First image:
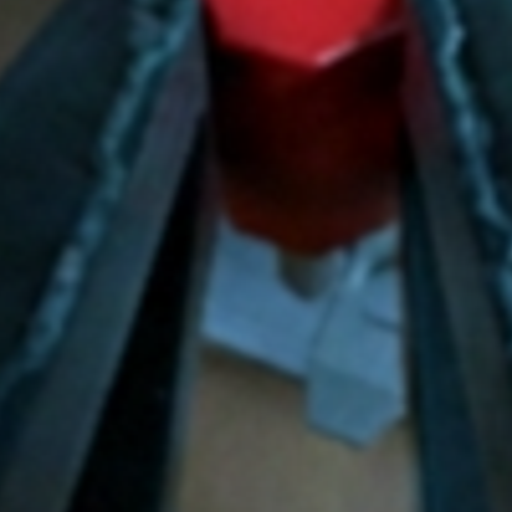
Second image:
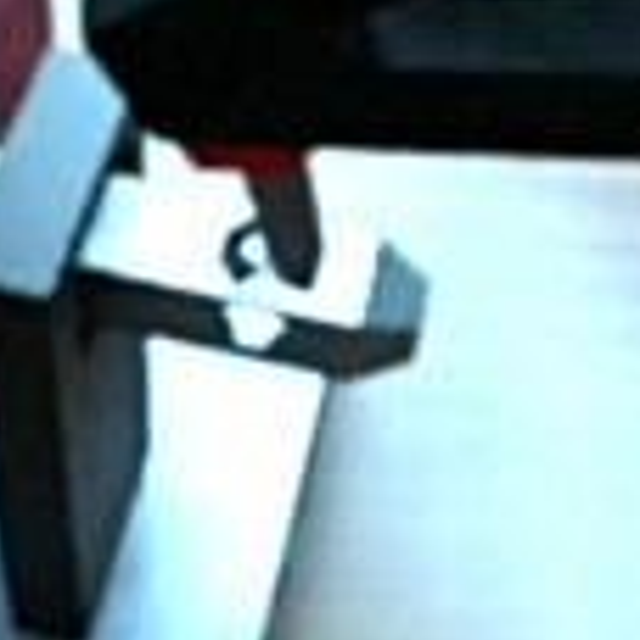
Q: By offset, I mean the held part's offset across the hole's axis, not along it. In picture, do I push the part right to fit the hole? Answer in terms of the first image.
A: Yes

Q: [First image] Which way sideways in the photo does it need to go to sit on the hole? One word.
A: right

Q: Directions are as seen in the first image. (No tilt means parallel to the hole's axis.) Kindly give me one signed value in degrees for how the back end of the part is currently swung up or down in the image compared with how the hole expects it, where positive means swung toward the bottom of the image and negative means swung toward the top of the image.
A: -11°

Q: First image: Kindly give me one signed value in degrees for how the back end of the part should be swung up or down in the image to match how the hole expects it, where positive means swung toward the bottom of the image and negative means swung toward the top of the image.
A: +11°

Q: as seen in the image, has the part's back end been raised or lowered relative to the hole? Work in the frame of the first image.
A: it's been raised.

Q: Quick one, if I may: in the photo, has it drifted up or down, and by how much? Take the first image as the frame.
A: Down, 1.9 mm

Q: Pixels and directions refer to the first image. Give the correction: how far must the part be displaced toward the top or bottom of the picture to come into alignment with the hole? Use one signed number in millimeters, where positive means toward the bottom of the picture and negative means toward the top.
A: -1.9 mm
